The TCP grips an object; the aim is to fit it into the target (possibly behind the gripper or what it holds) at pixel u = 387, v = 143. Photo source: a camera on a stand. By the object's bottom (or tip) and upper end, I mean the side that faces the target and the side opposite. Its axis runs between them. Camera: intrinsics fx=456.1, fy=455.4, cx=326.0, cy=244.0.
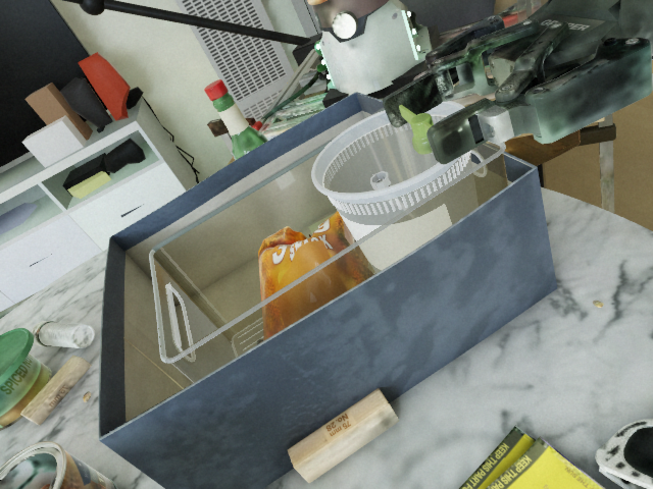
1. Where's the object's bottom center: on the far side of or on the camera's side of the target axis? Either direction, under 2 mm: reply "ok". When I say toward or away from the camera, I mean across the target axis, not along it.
Camera's side

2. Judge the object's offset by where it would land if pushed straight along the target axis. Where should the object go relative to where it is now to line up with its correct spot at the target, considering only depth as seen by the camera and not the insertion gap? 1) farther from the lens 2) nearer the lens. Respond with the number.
1

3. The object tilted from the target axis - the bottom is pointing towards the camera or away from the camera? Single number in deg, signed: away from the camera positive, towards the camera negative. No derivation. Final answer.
1

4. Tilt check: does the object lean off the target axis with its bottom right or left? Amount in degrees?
1° left

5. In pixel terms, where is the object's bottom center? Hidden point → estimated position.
(428, 148)

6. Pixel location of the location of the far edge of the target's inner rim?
(378, 113)

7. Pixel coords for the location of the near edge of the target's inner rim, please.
(398, 183)

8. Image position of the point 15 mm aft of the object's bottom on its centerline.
(422, 127)

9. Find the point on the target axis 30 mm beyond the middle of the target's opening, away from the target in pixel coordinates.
(372, 105)

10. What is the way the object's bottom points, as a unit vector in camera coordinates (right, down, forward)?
[0.37, 0.72, 0.59]

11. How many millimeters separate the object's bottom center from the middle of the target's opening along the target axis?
0.2 mm

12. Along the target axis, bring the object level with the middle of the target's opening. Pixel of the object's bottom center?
(428, 148)

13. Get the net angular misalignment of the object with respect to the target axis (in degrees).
2
